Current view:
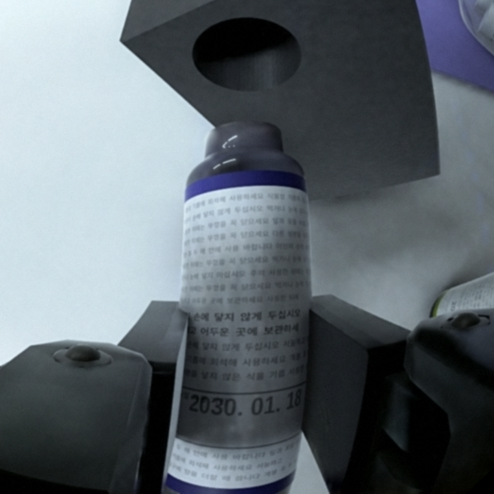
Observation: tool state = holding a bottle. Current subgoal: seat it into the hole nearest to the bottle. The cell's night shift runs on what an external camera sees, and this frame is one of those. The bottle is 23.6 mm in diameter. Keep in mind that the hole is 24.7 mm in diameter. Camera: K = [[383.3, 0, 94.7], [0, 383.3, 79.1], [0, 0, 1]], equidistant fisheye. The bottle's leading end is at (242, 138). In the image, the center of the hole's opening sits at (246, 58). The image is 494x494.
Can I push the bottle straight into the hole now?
No. Swing the bottle's back end 7 degrees to the left and 5 degrees nearer to the camera, pivoting on its leading end. Move the bottle 3.9 mm nearer to the camera. Then push it straight in.
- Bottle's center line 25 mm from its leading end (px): (246, 263)
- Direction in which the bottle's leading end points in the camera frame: [0.11, -0.84, 0.54]
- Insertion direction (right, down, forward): [0.25, -0.79, 0.55]
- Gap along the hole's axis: 17.9 mm
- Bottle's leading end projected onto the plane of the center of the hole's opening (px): (245, 69)
